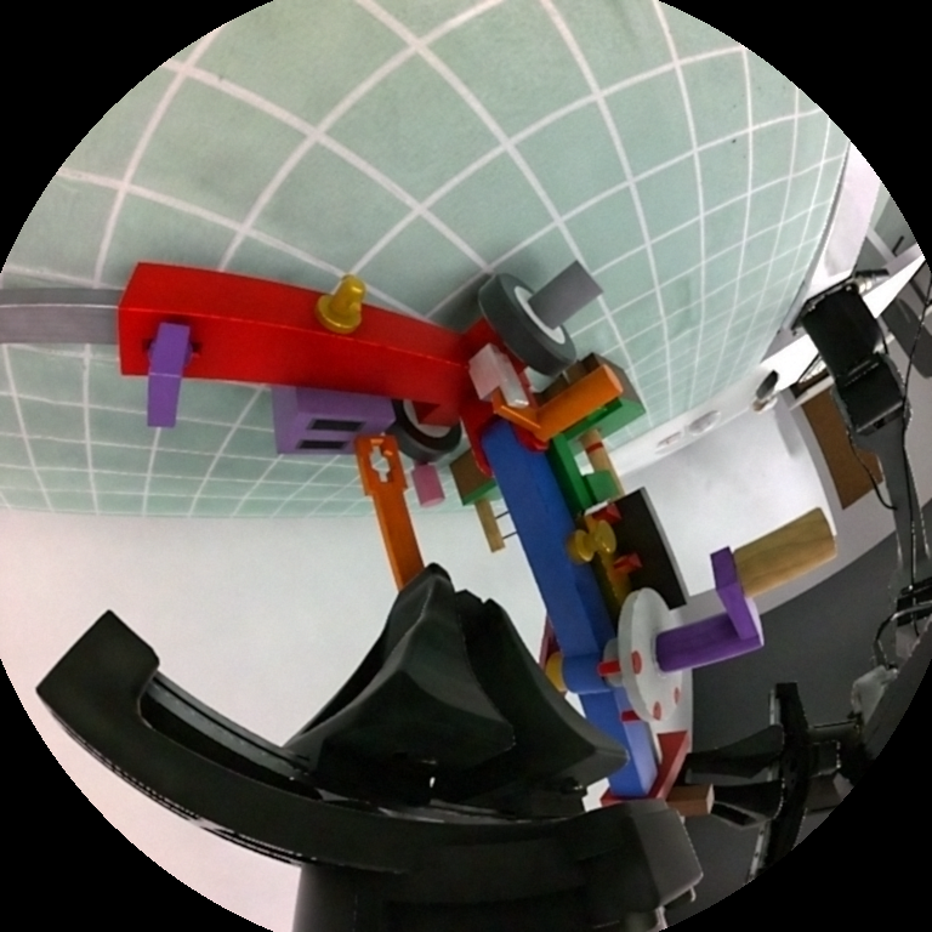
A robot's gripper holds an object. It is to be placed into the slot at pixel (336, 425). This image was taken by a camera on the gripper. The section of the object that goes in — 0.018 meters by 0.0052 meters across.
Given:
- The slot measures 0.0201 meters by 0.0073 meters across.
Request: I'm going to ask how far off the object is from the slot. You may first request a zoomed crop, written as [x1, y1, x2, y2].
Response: [290, 370, 500, 580]
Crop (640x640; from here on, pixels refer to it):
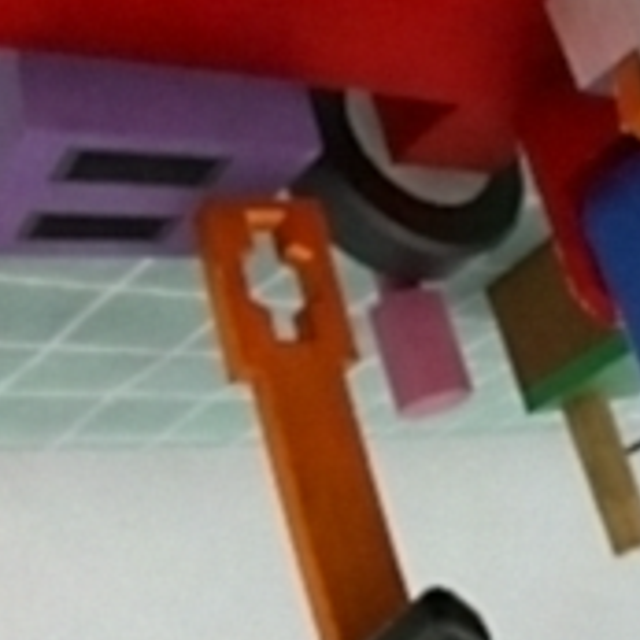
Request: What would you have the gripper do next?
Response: Twist the object 5° clockwise, as seen from its tail end. Move the object 14 mm to the left and 13 mm toward the viewer. Then slide it straight in.
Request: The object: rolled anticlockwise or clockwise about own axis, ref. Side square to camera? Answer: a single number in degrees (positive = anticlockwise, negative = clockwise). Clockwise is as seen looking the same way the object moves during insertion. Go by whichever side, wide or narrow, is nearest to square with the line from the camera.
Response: -30
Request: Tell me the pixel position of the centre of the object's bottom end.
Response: (255, 206)
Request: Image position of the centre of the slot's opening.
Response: (142, 169)
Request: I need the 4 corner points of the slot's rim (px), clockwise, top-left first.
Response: (80, 149), (221, 158), (197, 186), (61, 180)
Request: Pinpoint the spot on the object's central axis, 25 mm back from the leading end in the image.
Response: (296, 373)
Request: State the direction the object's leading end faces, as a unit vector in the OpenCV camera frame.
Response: [-0.31, -0.90, 0.31]
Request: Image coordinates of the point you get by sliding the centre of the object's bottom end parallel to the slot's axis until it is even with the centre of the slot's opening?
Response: (251, 189)
